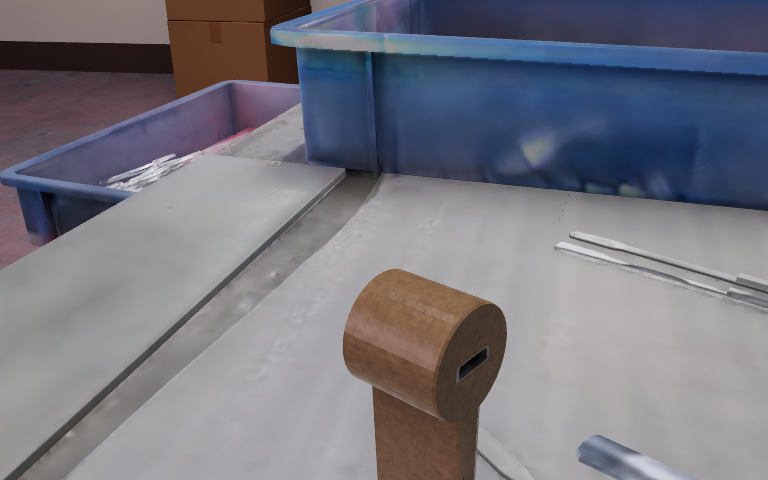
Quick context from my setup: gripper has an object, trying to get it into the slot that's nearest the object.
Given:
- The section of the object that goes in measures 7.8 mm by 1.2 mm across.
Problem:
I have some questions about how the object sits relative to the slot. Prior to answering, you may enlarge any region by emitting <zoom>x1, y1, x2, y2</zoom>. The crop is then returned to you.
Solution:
<zoom>290, 110, 660, 480</zoom>
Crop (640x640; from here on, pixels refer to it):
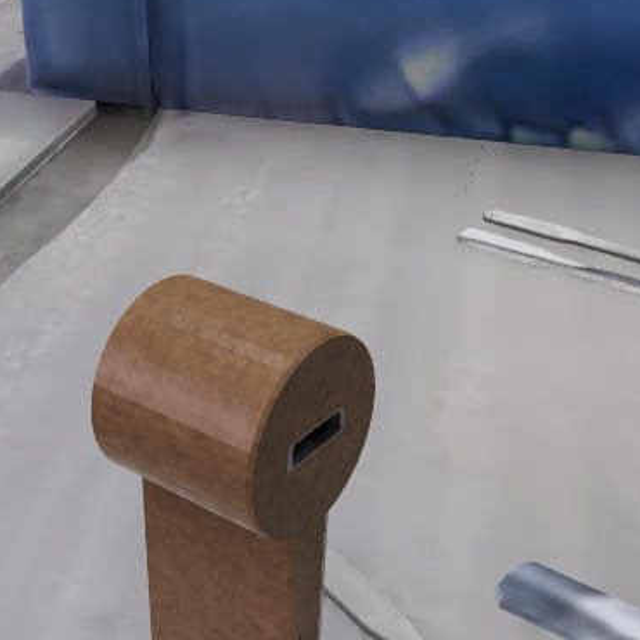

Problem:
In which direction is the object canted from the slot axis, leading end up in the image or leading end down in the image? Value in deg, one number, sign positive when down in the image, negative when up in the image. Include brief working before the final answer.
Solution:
Leading end at [505, 577]
10 mm back along its center line: [601, 621]
If it were straight, that would be at [601, 621]
The difference has a component of 0.4 px down in the image
At about 10.57 px/mm, that's 0.4 / 10.57 = 0.0 mm
Its rear end leans asin(0.0 / 10) = 0° that way
Answer: 0

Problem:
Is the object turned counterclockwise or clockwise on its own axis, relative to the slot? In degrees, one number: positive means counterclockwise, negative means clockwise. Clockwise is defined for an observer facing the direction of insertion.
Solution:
-3
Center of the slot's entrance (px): [316, 438]
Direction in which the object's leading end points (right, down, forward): [-0.76, -0.26, 0.59]

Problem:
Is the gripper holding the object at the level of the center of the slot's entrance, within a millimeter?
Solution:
No
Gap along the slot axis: 25.5 mm
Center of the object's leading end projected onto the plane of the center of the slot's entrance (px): [296, 482]
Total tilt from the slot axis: 0 degrees
